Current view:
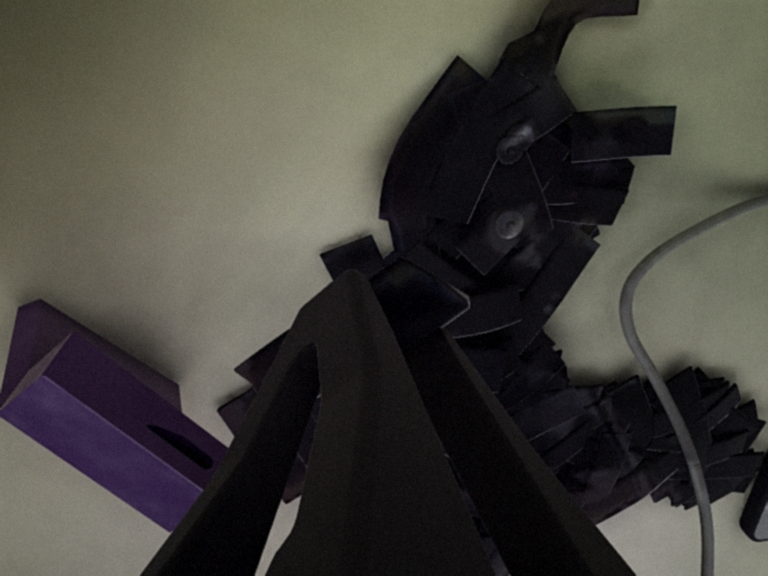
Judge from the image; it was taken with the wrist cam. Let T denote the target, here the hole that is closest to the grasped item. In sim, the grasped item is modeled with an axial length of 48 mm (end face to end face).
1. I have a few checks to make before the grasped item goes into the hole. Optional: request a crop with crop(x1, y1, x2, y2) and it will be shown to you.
crop(120, 126, 570, 576)
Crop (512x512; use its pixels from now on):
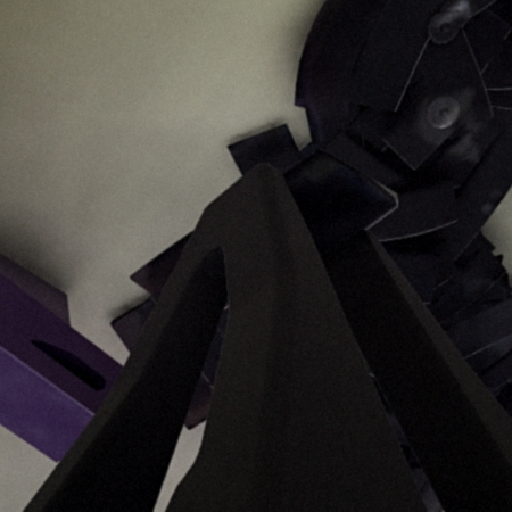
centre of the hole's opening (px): (69, 361)
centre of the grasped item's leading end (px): (163, 301)
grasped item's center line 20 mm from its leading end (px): (240, 256)
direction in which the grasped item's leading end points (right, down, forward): [-0.70, 0.44, 0.56]
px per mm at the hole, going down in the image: 5.2
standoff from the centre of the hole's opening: 31.0 mm
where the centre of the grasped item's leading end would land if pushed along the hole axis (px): (60, 368)

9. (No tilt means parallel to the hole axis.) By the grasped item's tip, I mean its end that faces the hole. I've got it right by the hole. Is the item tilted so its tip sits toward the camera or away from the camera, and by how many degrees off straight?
Tip away from the camera, 3°

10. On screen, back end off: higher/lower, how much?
Lower, 2°

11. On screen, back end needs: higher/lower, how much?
Higher, 2°

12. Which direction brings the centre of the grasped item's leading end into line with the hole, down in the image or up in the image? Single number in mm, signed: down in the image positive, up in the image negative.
-0.3

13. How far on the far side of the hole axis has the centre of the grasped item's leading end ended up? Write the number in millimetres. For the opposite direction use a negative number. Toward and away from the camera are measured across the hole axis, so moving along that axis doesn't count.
-2.9

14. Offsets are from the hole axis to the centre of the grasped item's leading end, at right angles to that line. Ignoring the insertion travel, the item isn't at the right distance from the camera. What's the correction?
Move it farther from the camera.
